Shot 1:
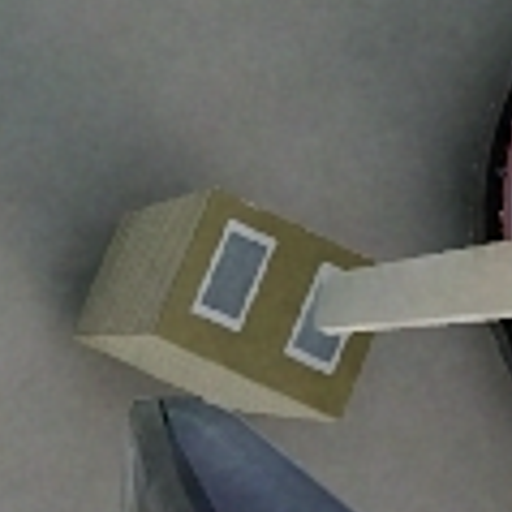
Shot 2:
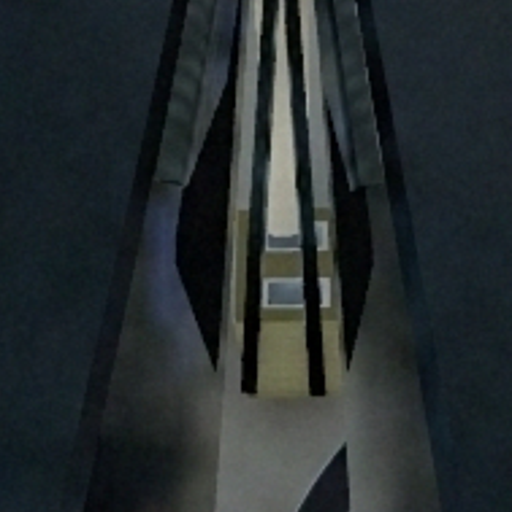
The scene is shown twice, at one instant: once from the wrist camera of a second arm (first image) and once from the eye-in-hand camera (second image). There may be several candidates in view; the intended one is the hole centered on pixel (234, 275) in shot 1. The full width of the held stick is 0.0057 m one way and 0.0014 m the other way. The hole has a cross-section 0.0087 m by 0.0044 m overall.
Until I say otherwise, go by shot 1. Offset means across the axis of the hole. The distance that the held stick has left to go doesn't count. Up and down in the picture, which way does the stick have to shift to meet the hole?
Up
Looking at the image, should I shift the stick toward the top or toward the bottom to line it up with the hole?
Shift it toward the top of the image.
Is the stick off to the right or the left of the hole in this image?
The right
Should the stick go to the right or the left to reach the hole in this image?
The left
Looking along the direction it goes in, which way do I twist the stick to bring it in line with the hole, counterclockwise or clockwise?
Twist it 8° clockwise.
